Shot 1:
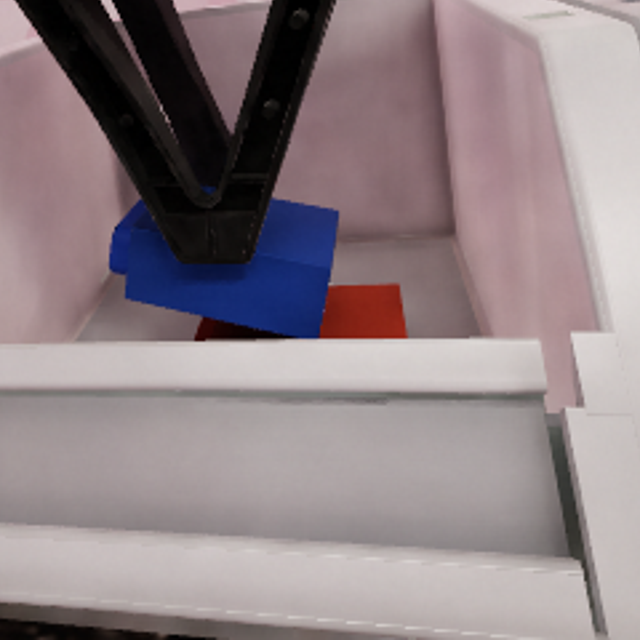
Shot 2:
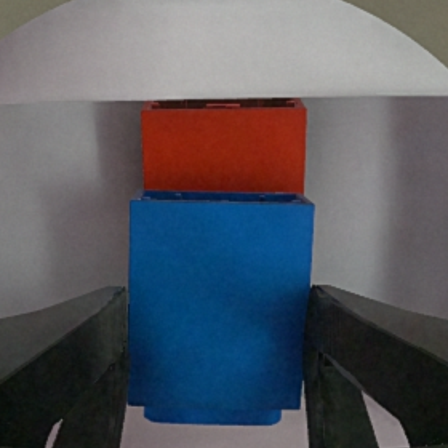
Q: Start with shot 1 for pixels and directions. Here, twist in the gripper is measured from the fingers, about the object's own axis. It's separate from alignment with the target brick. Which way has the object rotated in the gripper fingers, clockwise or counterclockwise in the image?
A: Clockwise
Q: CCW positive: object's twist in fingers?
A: -2°
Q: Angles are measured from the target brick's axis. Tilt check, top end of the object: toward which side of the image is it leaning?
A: Right
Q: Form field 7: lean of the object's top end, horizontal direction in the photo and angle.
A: Right, 14°
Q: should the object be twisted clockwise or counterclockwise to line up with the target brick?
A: counterclockwise
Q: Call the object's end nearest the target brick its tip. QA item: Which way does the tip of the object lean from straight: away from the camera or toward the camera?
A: The tip leans 3° away from the camera.
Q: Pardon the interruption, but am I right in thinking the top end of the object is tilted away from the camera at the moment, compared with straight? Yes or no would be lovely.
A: No
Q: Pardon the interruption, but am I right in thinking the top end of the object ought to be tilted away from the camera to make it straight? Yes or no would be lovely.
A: Yes
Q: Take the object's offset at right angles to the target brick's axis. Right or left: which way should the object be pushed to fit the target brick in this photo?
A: It should be pushed to the right.
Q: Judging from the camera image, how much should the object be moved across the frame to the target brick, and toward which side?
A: 14.7 mm toward the right
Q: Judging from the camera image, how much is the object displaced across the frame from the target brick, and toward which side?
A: 14.7 mm toward the left
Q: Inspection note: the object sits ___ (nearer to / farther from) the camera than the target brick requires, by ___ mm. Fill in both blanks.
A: Farther from, 3.7 mm
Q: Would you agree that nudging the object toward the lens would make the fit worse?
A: No
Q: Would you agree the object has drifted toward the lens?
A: No
